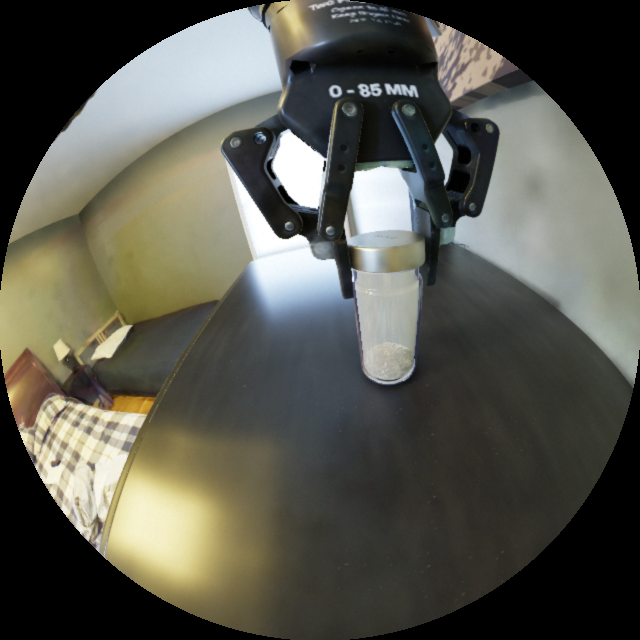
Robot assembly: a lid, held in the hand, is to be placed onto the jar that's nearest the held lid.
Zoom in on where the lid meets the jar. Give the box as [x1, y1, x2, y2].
[330, 180, 470, 320]
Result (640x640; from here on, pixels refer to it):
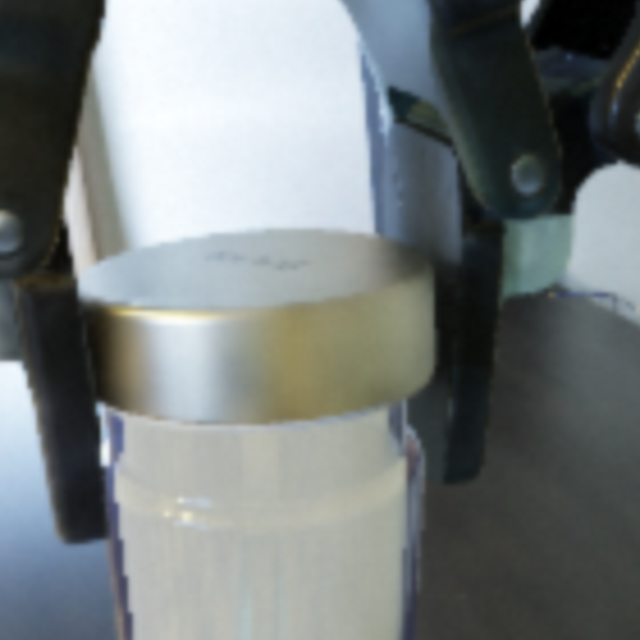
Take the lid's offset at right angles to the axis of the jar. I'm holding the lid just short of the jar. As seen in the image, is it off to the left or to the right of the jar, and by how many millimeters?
To the right, 1 mm
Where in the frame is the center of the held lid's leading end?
[260, 366]
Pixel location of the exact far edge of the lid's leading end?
[255, 319]
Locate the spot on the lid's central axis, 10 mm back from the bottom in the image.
[252, 290]
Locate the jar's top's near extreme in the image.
[261, 512]
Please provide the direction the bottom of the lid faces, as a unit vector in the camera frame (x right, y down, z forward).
[0.20, 0.83, 0.52]
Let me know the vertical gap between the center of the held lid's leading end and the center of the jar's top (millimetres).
10 mm
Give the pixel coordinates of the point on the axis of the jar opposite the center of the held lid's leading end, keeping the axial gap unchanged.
[252, 365]
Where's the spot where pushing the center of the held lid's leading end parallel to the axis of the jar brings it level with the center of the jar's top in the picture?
[265, 439]
